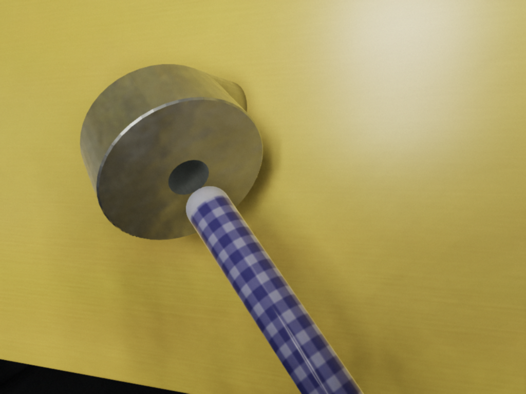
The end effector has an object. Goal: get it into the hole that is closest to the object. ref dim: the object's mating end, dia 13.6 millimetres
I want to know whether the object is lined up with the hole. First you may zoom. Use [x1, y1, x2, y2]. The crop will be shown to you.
[90, 70, 320, 300]
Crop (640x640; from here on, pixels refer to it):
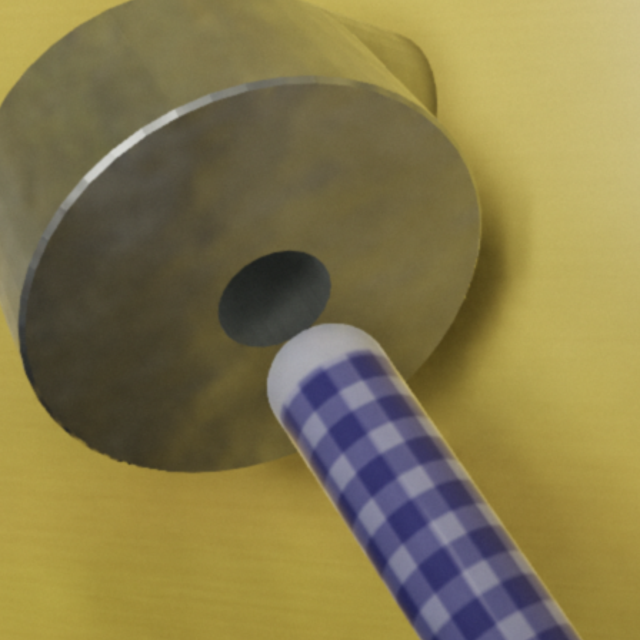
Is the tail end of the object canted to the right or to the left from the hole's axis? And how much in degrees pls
0°
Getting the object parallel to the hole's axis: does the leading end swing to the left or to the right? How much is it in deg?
0°
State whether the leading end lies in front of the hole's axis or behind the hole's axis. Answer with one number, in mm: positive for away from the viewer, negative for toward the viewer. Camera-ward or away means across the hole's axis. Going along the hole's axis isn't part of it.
-3.6
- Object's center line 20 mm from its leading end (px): (392,478)
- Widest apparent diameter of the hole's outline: 120 px
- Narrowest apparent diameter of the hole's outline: 87 px
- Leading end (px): (304,344)
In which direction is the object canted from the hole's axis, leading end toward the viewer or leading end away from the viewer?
Toward
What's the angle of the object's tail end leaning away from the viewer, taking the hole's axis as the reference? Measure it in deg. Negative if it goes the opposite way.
9
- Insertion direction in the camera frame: [-0.50, -0.62, 0.61]
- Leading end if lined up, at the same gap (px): (316,362)
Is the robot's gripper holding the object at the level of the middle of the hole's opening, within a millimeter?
No
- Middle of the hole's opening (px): (275,300)
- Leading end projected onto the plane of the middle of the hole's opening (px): (264,281)
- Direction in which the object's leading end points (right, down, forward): [-0.53, -0.70, 0.48]
